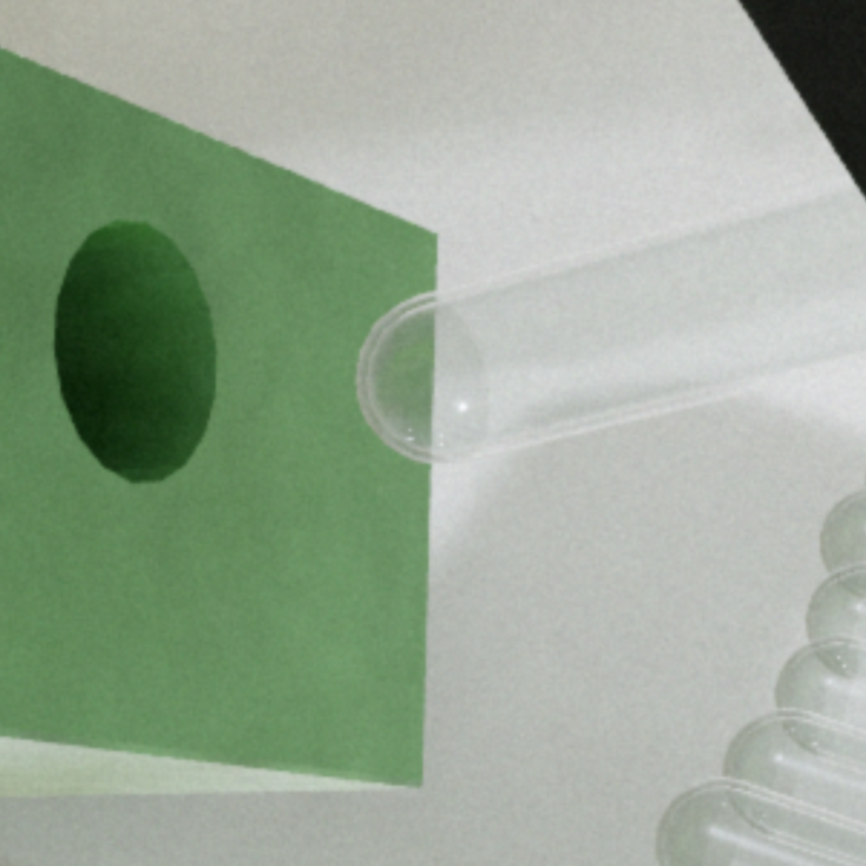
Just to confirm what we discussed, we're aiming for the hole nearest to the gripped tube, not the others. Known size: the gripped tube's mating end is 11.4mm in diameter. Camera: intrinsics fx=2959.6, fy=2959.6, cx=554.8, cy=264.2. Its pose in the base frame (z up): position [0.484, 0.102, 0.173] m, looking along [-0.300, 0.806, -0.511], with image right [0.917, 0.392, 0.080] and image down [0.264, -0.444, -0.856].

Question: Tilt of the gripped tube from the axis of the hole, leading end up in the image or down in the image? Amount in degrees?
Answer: down, 8°

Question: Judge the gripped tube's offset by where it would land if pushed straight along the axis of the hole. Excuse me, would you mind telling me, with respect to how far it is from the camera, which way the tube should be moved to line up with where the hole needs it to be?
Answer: Nearer the camera

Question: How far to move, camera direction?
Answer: 11 mm toward the camera.

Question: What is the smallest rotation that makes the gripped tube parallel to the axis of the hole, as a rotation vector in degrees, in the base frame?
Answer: [1, 7, -3]

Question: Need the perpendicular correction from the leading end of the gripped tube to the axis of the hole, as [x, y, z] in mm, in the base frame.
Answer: [-3.5, -8.1, 8.1]

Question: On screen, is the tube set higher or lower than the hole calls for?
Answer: lower

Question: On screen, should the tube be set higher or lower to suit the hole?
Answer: higher

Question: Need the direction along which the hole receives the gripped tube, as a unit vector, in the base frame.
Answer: [-0.92, 0.00, -0.40]
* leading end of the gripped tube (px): (371, 397)
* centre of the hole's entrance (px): (138, 351)
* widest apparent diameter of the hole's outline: 263 px
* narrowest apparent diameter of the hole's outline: 160 px
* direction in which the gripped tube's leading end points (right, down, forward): [-0.85, 0.24, 0.48]
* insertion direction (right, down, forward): [-0.87, 0.10, 0.48]
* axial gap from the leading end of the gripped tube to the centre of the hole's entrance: 10 mm
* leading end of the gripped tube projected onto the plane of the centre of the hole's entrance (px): (242, 409)
